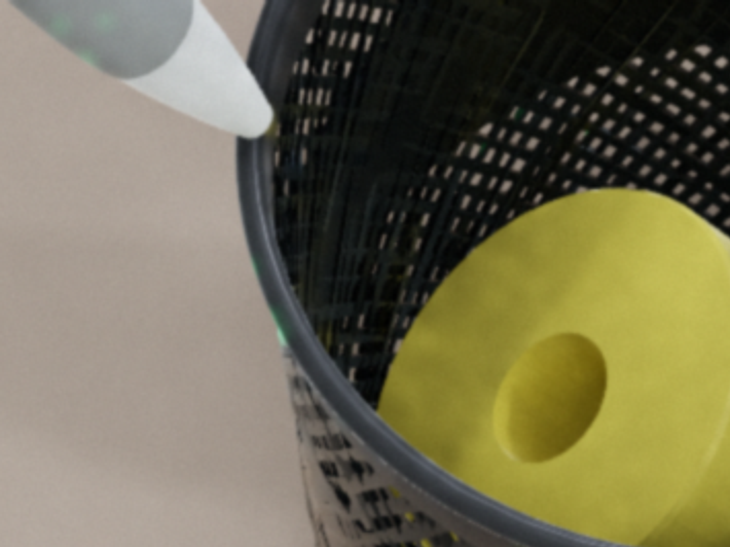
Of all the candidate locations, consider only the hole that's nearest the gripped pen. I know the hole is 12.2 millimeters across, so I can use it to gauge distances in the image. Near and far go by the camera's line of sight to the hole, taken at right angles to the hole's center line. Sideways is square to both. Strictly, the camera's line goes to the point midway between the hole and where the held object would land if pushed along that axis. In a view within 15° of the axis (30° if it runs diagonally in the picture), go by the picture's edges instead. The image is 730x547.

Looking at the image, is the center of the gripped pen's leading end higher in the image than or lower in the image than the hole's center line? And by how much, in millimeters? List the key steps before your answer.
Leading end at (257, 121), hole at (549, 397)
Gap along the axis ≈ 41.1 mm
Pushed straight in, it lands at (557, 326)
Its miss has a component of 63.4 px up in the image
Scale that way ≈ 11.65 px/mm
Offset = 63.4 / 11.65 = 5.4 mm
So: higher, 5.4 mm

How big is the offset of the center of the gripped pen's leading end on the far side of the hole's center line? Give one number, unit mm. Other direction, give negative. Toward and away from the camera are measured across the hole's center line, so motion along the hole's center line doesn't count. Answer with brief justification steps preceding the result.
Leading end at (257, 121), hole at (549, 397)
Gap along the axis ≈ 41.1 mm
Pushed straight in, it lands at (557, 326)
Its miss has a component of 33.0 px away from the camera
Scale that way ≈ 8.06 px/mm
Offset = 33.0 / 8.06 = 4.1 mm
So: +4.1

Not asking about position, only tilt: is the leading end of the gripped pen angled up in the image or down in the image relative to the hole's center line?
down
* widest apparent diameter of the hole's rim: 143 px
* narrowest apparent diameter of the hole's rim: 98 px
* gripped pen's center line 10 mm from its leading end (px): (186, 62)
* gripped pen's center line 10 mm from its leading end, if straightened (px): (179, 68)
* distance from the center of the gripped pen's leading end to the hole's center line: 6.8 mm
